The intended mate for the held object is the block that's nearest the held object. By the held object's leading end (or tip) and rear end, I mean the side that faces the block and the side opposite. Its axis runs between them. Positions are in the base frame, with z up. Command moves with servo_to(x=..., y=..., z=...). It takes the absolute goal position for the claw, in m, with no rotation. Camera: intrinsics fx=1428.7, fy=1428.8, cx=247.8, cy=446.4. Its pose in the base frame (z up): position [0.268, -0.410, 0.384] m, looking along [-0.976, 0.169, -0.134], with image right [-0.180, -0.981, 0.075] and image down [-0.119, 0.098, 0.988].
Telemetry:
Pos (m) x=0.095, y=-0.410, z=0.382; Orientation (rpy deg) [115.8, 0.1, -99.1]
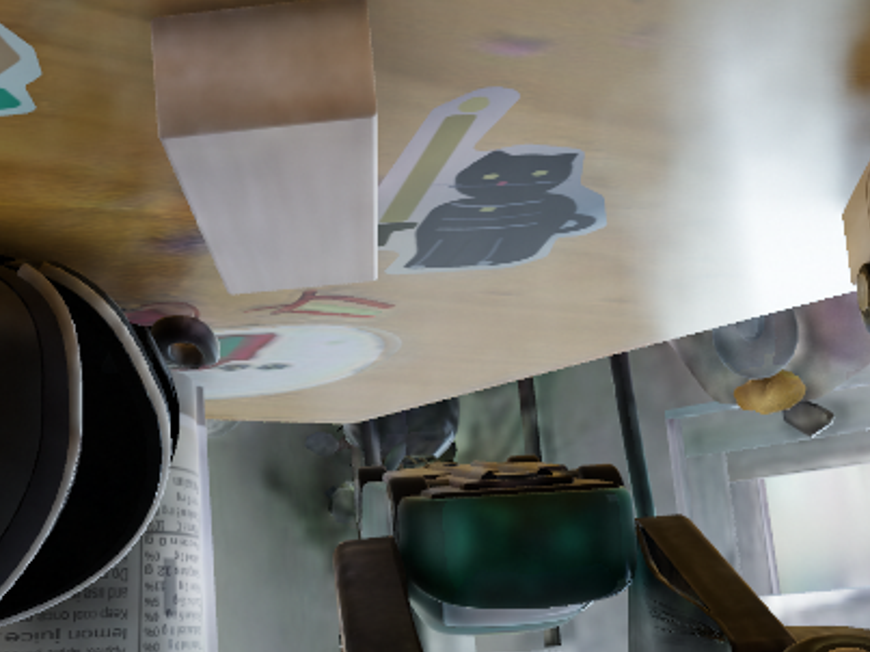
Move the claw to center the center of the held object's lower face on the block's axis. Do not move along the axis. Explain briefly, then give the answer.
Now at x=0.095, y=-0.410, z=0.382
Move by x=0.000, y=0.022, z=0.000
x: 0.095 + 0.000 = 0.095
y: -0.410 + 0.022 = -0.388
z: 0.382 + 0.000 = 0.382
=> servo_to(x=0.095, y=-0.388, z=0.382)
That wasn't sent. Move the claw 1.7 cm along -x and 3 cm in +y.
servo_to(x=0.078, y=-0.380, z=0.382)
